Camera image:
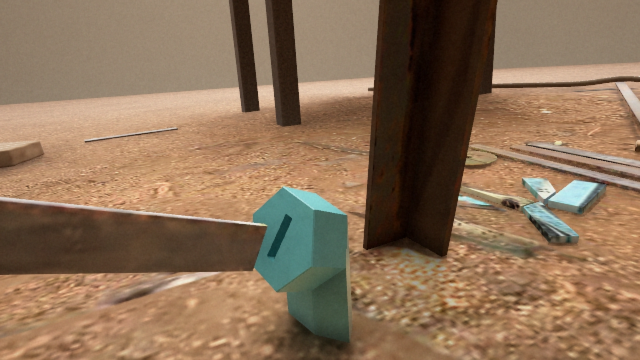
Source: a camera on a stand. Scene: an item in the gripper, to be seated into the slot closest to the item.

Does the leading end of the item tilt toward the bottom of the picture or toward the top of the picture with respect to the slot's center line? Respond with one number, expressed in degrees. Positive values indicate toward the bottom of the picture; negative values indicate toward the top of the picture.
-0.8
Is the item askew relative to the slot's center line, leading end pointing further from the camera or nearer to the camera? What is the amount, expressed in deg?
0.4° nearer
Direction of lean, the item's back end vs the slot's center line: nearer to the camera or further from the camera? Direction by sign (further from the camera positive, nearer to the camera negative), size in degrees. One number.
+0.4
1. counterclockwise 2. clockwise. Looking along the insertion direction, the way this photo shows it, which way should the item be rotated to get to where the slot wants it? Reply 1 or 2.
2
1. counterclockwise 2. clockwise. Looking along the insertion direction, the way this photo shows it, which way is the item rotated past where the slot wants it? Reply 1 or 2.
1
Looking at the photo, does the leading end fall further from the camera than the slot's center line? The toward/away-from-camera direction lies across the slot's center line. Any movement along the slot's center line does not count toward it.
No
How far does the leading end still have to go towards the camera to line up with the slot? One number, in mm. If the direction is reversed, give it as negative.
-2.3
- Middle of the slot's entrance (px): [279, 237]
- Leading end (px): [258, 247]
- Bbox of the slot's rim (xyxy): [266, 213, 292, 262]
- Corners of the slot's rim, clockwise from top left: [285, 213], [292, 218], [272, 262], [266, 256]
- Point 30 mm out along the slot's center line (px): [217, 232]
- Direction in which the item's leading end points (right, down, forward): [0.67, 0.16, 0.72]
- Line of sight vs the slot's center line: 47.9°
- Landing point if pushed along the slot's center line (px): [282, 249]
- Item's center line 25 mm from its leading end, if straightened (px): [200, 244]
